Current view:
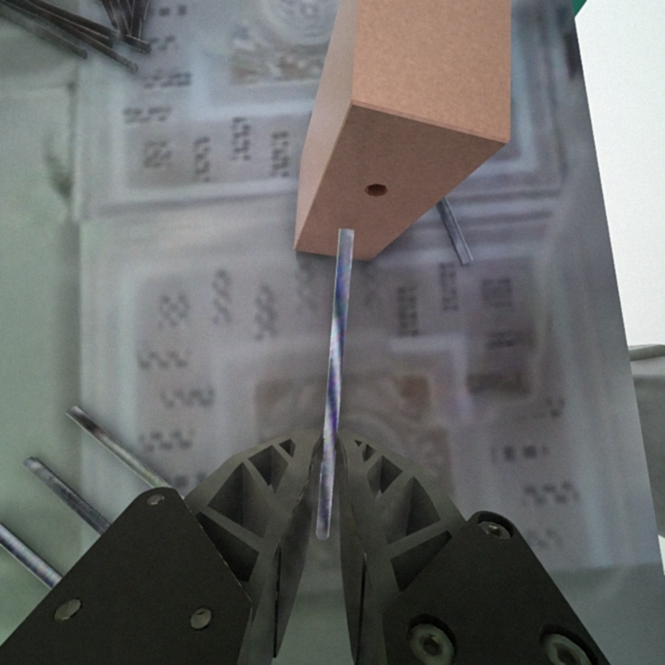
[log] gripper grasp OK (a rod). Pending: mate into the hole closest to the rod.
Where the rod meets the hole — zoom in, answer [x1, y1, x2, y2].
[250, 140, 470, 360]
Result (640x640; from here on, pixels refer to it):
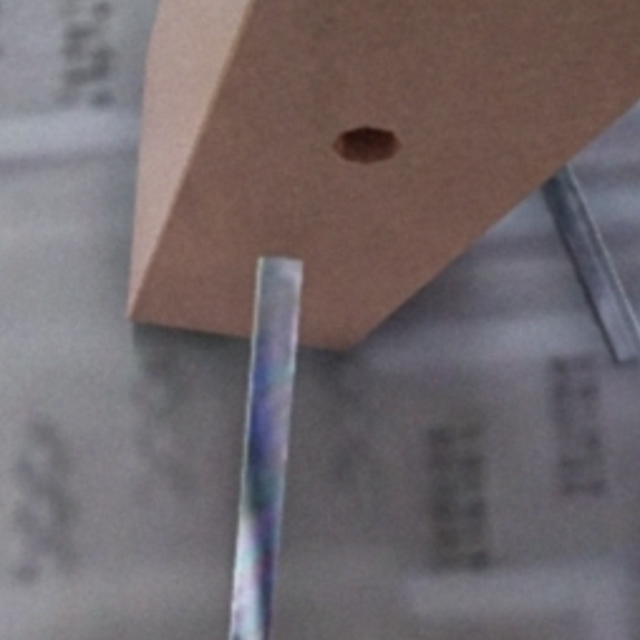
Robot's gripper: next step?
Swing the rod's rear end 17° toward the viewer, pivoting on its leading end. Shift the rod 8.4 mm to the right and 5.7 mm toward the viewer. Then push it straight in.
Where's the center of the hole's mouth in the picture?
(366, 145)
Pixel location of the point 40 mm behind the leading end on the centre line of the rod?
(252, 616)
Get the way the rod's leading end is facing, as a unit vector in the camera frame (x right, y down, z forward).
[0.07, -0.98, -0.19]
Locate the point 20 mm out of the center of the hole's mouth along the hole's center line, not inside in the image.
(357, 333)
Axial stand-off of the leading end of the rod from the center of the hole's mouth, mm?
10.1 mm
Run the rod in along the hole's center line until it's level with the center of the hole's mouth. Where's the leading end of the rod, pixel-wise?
(286, 171)
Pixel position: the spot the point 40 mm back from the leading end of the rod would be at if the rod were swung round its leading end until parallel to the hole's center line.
(259, 628)
